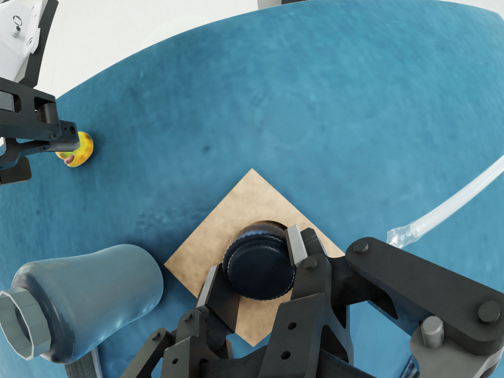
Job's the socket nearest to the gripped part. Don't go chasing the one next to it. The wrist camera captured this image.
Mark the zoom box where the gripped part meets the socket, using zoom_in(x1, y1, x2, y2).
zoom_in(190, 160, 350, 320)
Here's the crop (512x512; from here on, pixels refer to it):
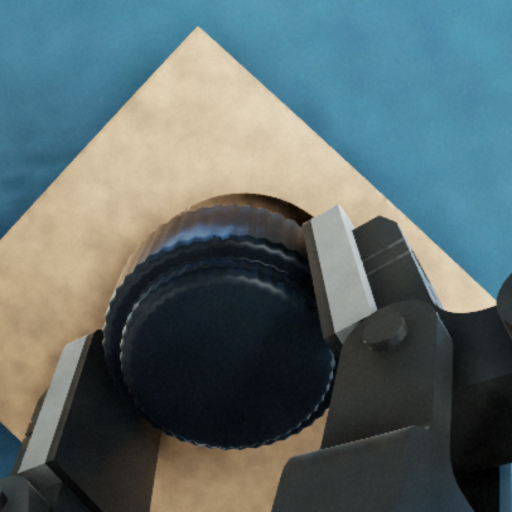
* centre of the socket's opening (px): [243, 304]
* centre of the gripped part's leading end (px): [231, 310]
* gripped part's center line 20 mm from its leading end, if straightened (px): [226, 332]
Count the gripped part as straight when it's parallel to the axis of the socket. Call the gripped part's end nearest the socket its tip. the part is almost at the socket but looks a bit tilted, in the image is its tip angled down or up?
its tip is angled up.
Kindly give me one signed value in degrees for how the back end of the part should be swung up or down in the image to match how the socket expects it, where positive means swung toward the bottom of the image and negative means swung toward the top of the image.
-18°
